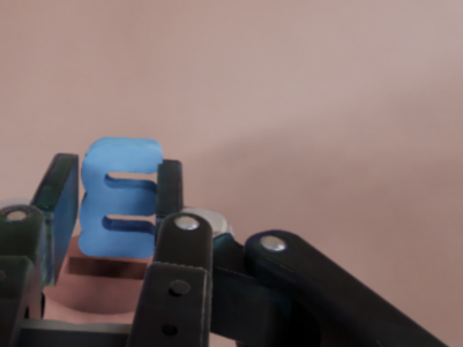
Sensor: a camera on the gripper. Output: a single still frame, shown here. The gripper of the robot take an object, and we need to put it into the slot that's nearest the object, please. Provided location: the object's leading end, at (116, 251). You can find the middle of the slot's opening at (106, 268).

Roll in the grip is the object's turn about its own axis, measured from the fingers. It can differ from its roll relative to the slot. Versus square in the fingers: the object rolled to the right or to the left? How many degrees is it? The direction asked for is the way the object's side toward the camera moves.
Right, 1 degree
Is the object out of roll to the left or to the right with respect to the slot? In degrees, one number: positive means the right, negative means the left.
+2
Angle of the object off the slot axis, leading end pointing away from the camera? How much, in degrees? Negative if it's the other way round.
-1
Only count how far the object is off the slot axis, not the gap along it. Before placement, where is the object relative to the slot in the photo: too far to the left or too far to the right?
It's too far to the right.
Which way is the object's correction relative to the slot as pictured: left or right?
Left
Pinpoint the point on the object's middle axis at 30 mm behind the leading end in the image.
(122, 161)
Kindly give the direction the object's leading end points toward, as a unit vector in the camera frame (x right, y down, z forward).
[-0.07, 0.98, 0.21]
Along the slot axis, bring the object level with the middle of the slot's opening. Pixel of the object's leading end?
(115, 271)
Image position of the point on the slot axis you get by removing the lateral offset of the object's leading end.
(107, 248)
